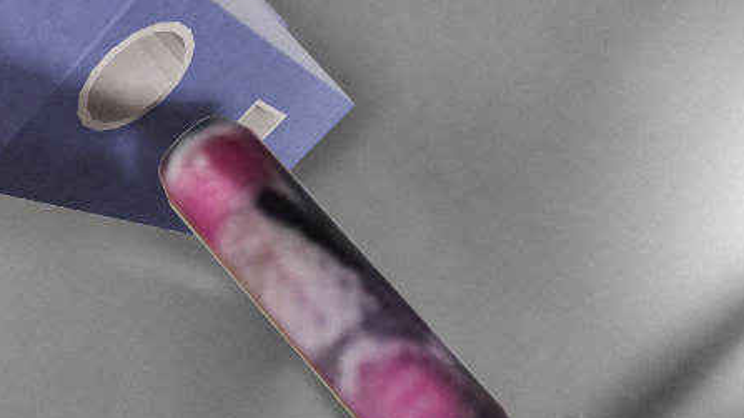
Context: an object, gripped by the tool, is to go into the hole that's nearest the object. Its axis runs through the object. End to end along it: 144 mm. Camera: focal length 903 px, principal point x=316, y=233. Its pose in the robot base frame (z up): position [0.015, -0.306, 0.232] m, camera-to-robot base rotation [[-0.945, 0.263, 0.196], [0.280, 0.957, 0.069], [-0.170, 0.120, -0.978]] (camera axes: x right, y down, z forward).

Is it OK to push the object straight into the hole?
No. Tilt the object's rear end 7 degrees towards the camera, pivoting on its leading end. Then slide it straight in.

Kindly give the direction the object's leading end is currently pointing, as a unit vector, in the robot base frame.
[0.47, -0.86, -0.18]

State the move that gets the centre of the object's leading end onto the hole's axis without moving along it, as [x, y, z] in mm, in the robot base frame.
[-0.1, -0.1, 0.1]

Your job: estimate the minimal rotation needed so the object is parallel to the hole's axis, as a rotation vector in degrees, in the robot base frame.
[6, 3, 0]
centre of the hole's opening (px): x=137, y=78
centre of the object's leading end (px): x=191, y=145
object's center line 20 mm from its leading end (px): x=278, y=243
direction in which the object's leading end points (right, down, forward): [-0.65, -0.73, 0.21]
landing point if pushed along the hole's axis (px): x=136, y=79
